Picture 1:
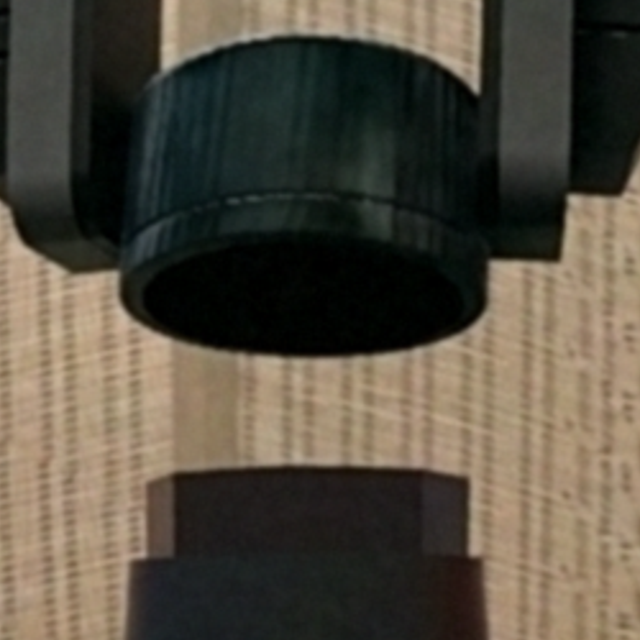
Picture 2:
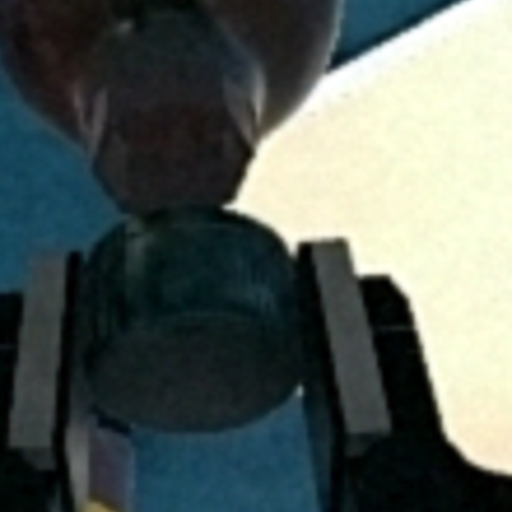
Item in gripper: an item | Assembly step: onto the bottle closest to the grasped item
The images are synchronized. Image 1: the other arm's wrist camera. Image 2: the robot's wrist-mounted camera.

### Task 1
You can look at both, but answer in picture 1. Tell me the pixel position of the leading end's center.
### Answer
(302, 304)
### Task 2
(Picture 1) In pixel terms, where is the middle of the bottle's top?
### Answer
(308, 475)
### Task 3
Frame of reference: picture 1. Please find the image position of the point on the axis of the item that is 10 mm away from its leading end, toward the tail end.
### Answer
(306, 198)
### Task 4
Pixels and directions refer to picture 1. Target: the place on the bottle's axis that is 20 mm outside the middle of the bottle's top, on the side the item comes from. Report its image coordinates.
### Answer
(311, 227)
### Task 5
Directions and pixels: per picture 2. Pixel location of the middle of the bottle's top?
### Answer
(171, 162)
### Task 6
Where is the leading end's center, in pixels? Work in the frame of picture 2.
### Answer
(188, 272)
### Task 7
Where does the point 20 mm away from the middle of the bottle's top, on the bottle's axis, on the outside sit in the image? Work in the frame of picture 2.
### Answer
(175, 251)
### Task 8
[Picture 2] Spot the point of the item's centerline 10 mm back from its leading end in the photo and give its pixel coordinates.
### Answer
(192, 329)
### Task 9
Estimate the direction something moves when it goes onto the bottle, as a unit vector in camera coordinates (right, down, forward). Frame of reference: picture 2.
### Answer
[-0.05, -0.48, 0.87]
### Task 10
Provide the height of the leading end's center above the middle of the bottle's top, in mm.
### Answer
15.3
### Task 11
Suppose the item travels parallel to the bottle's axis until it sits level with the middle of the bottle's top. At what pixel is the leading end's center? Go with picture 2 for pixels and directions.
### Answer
(185, 205)
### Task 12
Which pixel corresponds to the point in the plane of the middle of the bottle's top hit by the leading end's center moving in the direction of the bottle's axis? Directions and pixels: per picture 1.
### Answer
(301, 482)
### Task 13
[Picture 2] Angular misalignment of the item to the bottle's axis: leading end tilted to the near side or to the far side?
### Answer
near side
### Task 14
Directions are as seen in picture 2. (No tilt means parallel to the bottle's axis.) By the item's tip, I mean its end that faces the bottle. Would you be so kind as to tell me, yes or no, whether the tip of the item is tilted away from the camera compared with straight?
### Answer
No
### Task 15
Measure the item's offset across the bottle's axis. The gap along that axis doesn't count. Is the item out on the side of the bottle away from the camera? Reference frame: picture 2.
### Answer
Yes
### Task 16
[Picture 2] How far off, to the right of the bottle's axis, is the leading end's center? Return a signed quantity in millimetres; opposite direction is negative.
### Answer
1.7
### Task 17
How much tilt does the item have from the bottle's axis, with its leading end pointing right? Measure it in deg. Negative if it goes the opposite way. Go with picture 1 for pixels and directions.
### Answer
-1
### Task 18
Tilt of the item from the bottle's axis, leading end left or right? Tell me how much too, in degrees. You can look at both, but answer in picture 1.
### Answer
1° left
